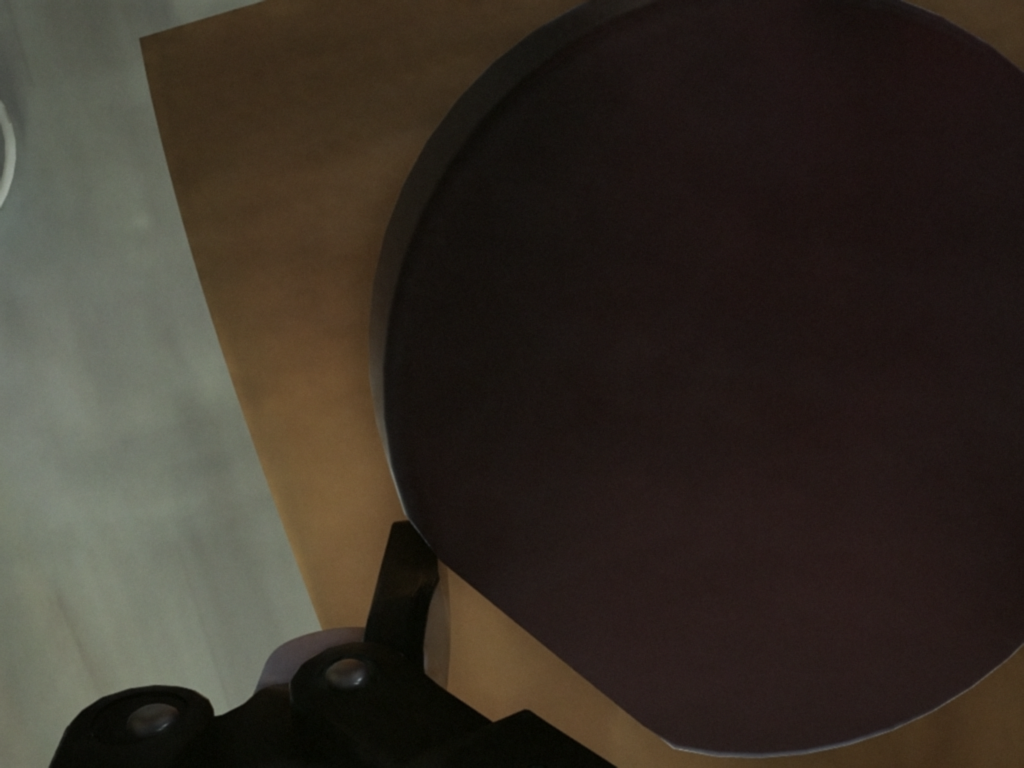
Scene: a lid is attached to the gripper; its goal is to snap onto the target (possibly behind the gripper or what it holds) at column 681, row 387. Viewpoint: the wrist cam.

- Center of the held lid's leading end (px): [718, 365]
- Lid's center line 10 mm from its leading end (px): [735, 387]
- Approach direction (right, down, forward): [-0.11, -0.21, 0.97]
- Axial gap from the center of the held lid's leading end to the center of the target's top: 33.5 mm
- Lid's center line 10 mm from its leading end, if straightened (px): [741, 380]
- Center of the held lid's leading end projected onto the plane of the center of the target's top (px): [658, 326]

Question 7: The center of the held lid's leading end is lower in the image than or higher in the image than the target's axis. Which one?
Higher

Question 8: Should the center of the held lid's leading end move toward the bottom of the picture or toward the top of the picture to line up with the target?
Down

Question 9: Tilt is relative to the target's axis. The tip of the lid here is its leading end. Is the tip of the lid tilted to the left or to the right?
The tip is tilted to the right.

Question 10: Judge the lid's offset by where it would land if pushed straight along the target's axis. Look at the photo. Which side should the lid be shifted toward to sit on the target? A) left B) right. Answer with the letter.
B

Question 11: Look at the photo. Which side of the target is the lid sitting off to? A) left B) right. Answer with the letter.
A

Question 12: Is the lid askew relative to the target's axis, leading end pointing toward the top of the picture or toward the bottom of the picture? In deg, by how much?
5° up

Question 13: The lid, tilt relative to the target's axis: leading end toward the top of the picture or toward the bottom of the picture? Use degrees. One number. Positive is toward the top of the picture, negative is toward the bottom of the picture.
+5
